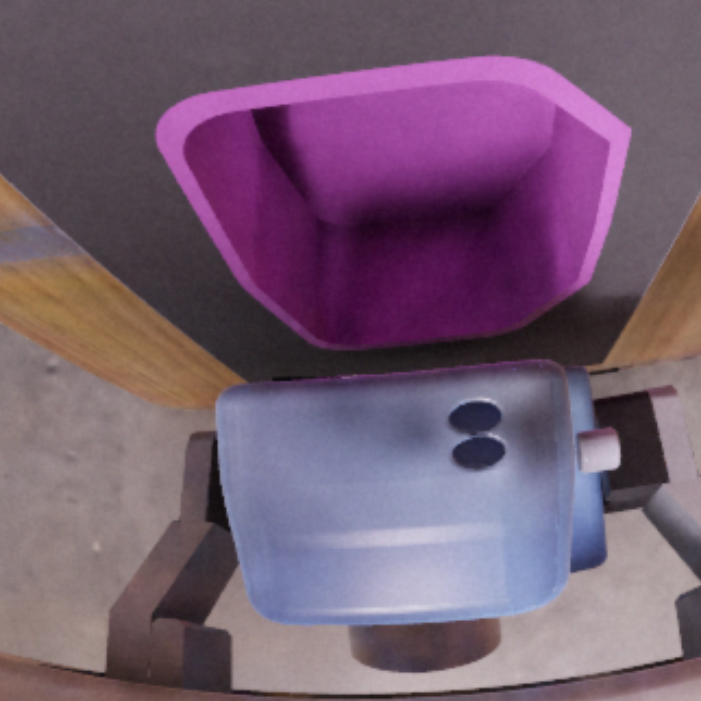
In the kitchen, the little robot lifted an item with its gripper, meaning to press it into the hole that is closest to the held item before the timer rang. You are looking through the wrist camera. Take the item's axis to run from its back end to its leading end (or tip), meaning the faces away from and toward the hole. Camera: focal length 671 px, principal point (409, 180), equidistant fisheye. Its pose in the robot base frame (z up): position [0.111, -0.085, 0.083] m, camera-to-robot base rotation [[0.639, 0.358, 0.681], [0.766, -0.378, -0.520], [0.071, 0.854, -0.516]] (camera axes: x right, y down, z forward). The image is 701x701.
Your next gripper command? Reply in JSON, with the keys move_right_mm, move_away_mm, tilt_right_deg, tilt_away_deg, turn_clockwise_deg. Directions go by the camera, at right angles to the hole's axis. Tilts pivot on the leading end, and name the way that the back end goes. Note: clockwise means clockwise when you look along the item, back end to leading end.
{"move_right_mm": 0.2, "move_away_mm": -16.0, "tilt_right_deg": -1, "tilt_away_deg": -13, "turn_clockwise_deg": 0}
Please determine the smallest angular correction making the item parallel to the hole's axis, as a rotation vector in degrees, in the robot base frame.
[-7, -10, 0]
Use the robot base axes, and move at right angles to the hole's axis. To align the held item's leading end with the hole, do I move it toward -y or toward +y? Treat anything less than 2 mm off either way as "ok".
+y
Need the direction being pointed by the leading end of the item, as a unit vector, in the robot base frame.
[-0.18, 0.12, -0.98]
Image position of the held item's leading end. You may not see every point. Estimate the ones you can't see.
(426, 375)
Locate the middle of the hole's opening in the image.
(417, 258)
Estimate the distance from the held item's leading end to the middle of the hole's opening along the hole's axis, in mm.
15 mm
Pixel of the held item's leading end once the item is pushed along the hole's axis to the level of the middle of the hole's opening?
(419, 294)
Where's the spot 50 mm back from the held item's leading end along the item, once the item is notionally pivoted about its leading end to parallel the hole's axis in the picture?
(450, 665)
